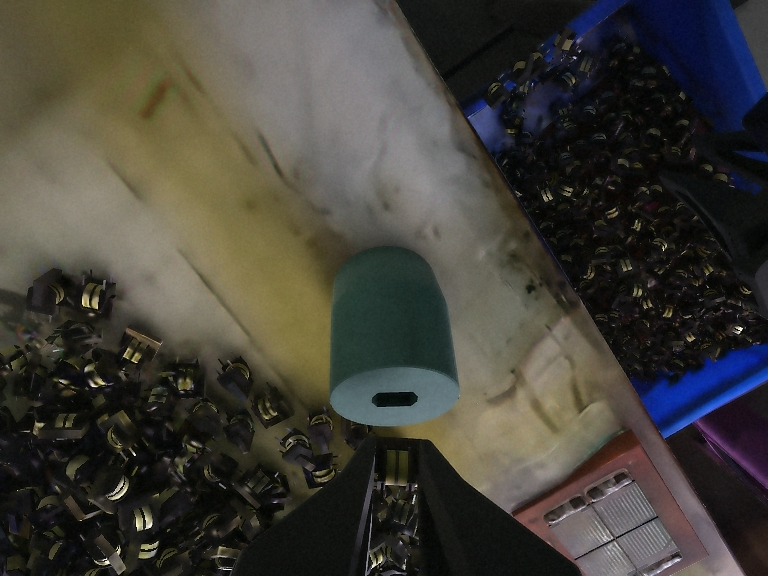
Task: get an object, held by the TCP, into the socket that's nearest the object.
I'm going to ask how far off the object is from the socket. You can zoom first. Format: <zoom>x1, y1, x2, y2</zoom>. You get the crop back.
<zoom>300, 350, 500, 550</zoom>
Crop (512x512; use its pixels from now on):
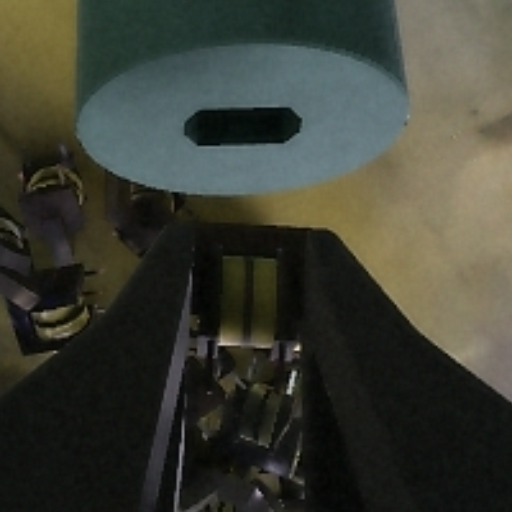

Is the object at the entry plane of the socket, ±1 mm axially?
no

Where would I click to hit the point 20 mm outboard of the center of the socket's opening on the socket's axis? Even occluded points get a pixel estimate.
(251, 272)

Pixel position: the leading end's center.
(249, 228)

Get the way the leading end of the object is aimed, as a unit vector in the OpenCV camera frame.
[0.05, -0.83, 0.56]

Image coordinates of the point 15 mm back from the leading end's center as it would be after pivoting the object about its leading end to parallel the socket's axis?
(256, 351)

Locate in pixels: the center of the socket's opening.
(242, 126)

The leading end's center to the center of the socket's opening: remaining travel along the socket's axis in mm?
16 mm

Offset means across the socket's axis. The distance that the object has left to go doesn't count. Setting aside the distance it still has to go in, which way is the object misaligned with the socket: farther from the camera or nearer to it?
Nearer

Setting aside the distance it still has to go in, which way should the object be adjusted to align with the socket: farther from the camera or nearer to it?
Farther

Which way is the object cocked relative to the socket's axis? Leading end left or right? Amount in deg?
right, 5°

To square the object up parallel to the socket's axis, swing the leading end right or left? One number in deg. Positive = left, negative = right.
+5

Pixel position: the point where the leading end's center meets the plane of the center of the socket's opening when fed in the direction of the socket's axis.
(241, 108)

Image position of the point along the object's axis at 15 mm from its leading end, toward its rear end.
(245, 354)

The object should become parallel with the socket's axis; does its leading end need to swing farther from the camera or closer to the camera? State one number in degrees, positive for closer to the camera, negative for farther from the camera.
-4

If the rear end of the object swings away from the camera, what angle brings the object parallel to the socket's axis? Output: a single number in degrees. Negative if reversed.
-4
